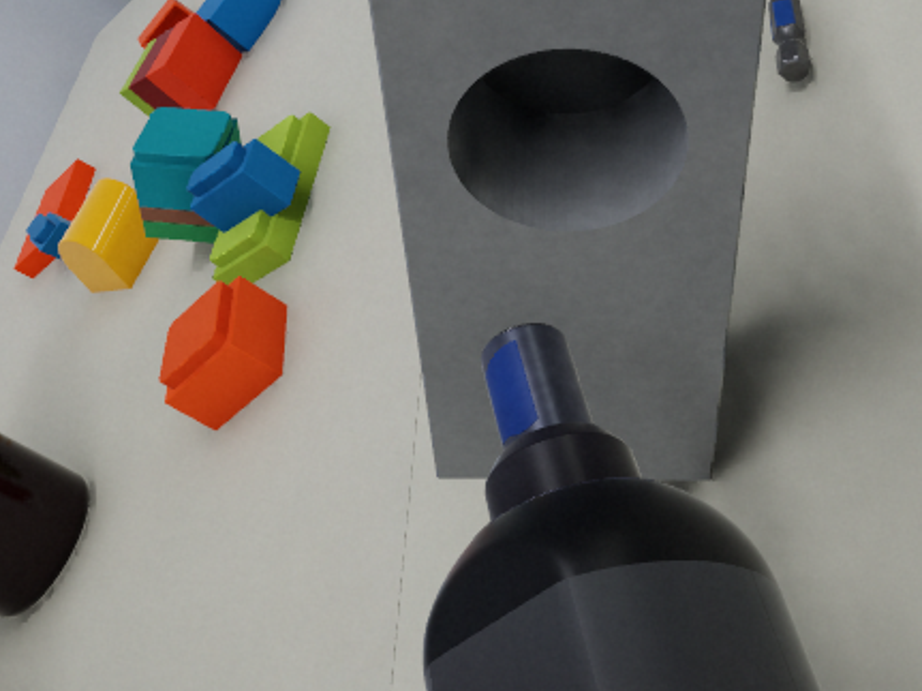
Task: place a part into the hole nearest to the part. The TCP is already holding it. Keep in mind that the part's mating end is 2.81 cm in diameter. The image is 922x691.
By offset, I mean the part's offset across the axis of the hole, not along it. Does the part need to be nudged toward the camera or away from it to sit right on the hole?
Toward it
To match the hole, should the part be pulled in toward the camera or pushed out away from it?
Pulled in
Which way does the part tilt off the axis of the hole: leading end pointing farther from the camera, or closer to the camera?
Closer
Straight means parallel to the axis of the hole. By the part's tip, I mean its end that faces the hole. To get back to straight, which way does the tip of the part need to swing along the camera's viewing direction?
Away from the camera
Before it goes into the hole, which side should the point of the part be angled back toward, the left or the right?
It should be angled back toward the right.
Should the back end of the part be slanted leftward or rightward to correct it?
It should be slanted leftward.
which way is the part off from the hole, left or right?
left
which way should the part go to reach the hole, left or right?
right
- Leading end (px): [523, 349]
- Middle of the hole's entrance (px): [567, 146]
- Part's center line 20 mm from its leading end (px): [566, 502]
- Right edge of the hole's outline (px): [688, 147]
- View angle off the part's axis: 56 degrees
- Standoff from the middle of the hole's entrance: 34.9 mm
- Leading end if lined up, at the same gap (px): [568, 344]
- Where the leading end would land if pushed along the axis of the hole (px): [528, 151]
